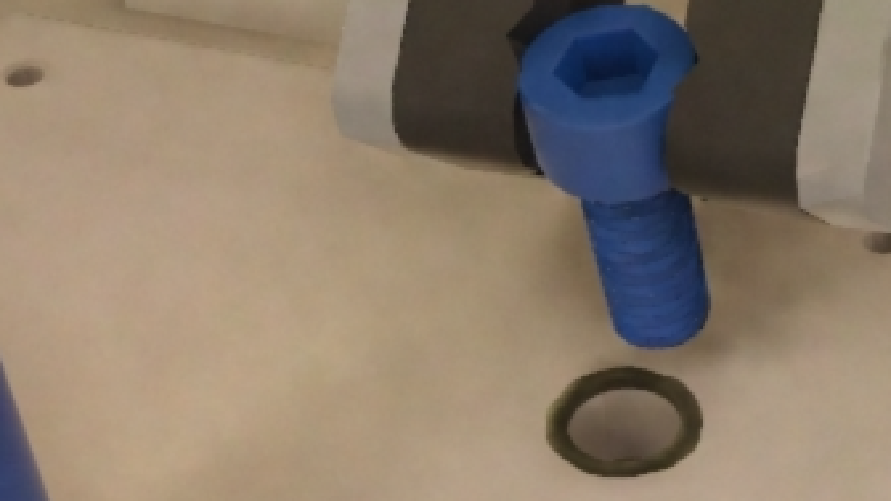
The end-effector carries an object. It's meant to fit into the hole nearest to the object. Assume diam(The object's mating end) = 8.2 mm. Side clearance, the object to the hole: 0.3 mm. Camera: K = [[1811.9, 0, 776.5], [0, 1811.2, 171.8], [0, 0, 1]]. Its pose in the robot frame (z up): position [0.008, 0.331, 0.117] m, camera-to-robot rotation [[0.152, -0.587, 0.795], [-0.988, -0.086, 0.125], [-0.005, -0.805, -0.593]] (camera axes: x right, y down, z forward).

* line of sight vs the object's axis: 40°
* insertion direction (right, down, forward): [0.01, 0.81, 0.59]

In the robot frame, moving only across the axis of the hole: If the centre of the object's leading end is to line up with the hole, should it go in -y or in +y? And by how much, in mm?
+y, 1.4 mm

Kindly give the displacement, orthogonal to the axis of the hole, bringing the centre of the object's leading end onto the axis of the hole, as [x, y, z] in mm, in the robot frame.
[-8.6, 1.4, 0.0]

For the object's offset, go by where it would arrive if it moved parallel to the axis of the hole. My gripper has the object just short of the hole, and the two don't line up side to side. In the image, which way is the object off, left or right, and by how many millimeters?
Right, 3.6 mm

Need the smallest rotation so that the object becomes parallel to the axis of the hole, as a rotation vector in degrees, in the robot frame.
[3, 11, 0]
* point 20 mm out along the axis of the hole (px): (608, 221)

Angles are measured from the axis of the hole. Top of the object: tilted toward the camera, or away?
Toward

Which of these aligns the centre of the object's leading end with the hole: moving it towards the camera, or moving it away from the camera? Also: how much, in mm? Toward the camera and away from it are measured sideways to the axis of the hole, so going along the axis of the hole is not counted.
towards, 8.0 mm
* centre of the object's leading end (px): (661, 313)
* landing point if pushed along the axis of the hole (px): (663, 350)
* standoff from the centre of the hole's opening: 4.0 mm

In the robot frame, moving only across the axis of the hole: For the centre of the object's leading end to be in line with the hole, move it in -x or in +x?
-x
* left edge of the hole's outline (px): (566, 425)
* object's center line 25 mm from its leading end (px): (614, 95)
